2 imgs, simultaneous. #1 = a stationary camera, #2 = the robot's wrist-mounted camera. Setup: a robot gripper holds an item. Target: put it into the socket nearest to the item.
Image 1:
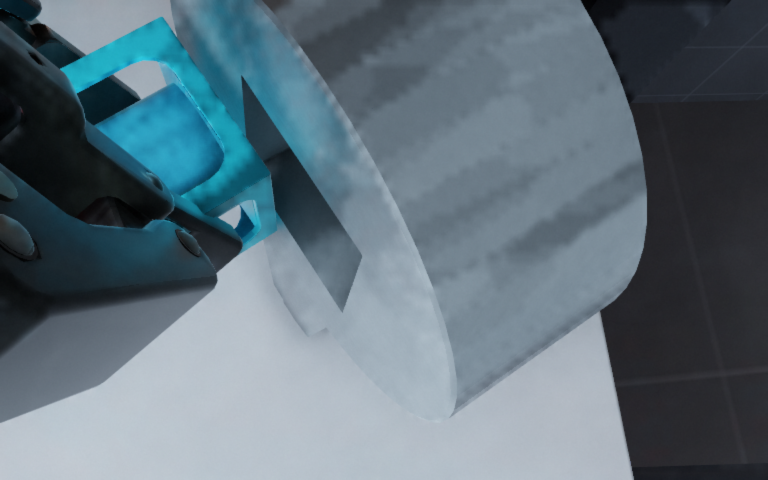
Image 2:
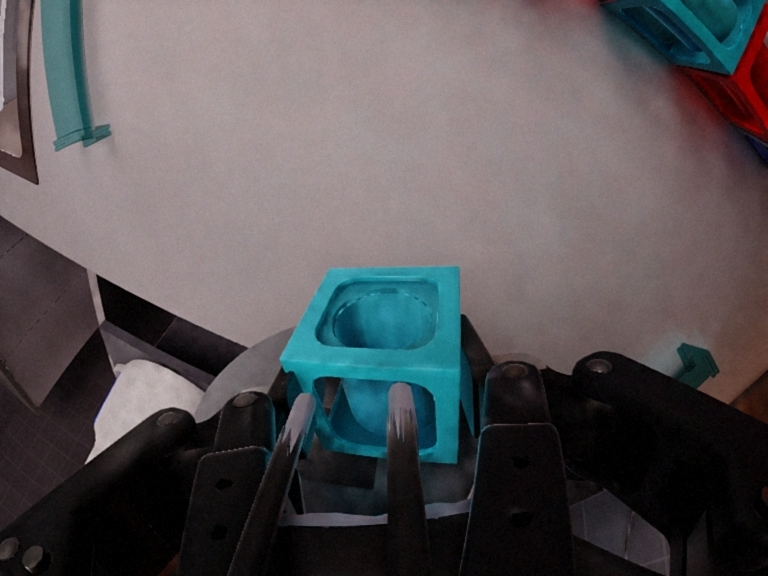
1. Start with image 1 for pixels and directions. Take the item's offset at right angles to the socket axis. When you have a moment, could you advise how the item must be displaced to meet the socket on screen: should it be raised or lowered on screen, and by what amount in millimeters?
Lowered, 23.2 mm

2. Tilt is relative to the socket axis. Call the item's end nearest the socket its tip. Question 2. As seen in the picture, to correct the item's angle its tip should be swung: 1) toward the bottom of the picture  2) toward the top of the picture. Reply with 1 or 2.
1

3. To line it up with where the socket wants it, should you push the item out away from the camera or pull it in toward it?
Pull in

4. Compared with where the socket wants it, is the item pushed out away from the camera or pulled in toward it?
Pushed out

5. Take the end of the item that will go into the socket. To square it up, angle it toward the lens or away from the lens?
Away from the lens

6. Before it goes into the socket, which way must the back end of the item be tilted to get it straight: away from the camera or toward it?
The back end must be tilted 3.3° toward the camera.
